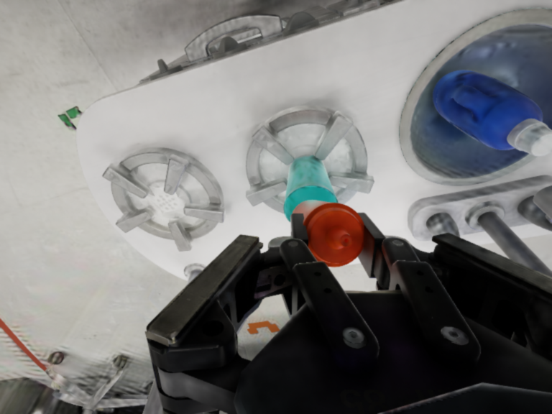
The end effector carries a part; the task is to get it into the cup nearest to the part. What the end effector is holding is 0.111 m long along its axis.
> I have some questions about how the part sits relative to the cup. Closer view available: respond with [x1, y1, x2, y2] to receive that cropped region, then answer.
[220, 160, 460, 400]
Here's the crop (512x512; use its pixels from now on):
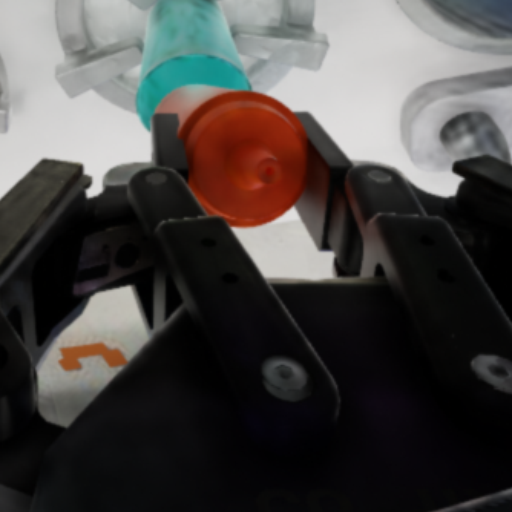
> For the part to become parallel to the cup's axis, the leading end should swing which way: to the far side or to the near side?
Near side
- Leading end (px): (195, 129)
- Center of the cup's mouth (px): (193, 103)
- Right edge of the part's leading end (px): (240, 124)
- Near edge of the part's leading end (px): (187, 84)
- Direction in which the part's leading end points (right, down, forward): [-0.01, -0.02, 1.00]
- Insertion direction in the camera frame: [0.04, -0.61, 0.79]
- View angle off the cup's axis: 38 deg
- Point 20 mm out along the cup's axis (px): (197, 135)
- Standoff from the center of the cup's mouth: 15.7 mm
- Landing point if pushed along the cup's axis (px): (193, 104)
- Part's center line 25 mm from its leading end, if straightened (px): (200, 173)
